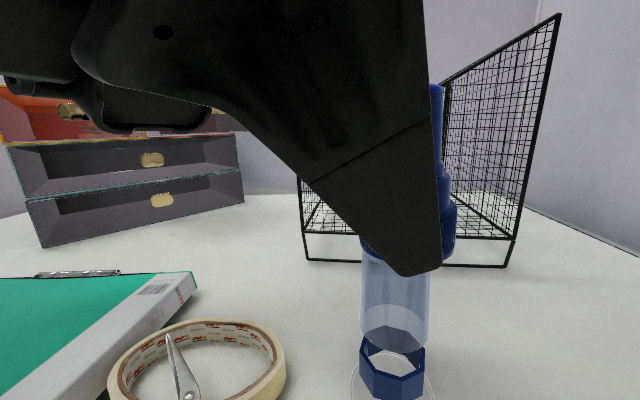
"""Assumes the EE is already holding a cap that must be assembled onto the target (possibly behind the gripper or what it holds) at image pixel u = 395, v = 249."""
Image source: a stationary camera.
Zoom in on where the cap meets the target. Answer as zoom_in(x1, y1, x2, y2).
zoom_in(330, 180, 500, 350)
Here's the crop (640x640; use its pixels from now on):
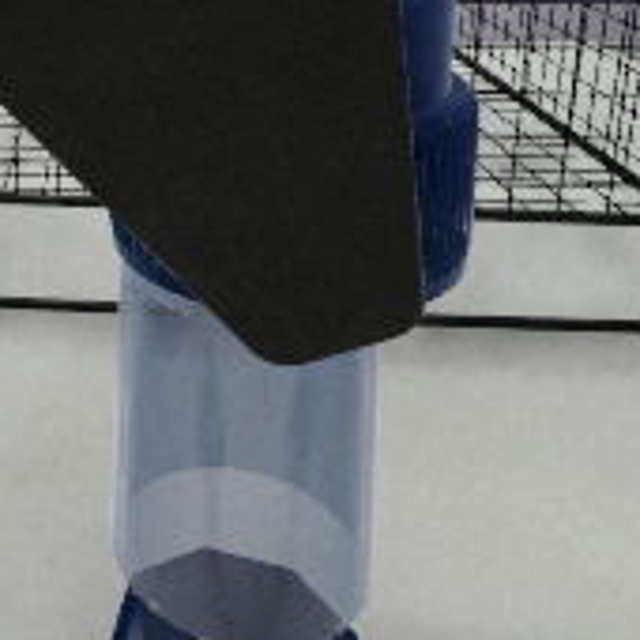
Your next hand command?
Shift the cap 0.3 cm left and 0.3 cm to the near side. Then push it straight on.
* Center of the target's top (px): (247,260)
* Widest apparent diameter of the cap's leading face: 356 px
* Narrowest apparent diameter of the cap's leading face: 145 px
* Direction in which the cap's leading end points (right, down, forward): [0.07, 0.96, 0.26]
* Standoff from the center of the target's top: 0.1 cm
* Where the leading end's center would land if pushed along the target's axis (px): (279,247)
